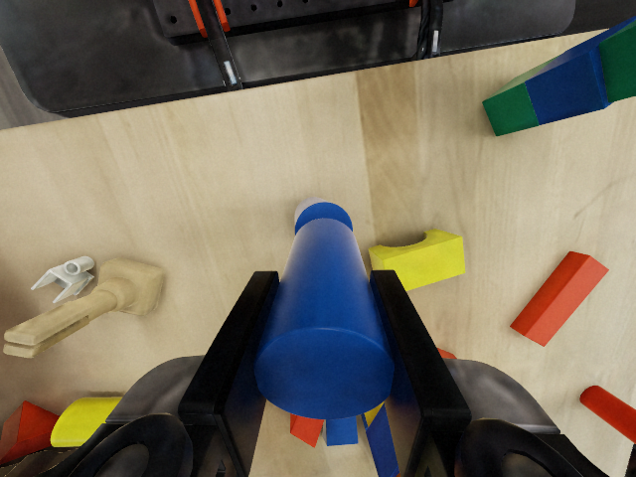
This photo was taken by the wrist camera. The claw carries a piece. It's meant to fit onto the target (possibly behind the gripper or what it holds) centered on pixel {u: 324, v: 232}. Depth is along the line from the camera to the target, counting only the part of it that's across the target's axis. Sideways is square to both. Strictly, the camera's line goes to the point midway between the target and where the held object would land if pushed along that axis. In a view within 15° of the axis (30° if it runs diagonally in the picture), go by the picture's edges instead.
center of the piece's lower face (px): (324, 247)
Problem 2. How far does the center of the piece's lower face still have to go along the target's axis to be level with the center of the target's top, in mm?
Can't tell exactly when looking along the axis: probably 5 to 17 mm. A side view would settle it.
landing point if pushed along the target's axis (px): (322, 242)
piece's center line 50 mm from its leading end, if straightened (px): (355, 308)
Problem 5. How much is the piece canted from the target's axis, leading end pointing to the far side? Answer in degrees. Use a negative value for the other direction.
-6
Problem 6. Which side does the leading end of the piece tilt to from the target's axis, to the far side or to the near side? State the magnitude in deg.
near side, 6°
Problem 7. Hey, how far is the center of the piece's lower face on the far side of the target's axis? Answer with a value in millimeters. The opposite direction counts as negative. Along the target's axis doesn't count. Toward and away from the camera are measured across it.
4
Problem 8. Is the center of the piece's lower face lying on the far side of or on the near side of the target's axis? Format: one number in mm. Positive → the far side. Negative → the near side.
4
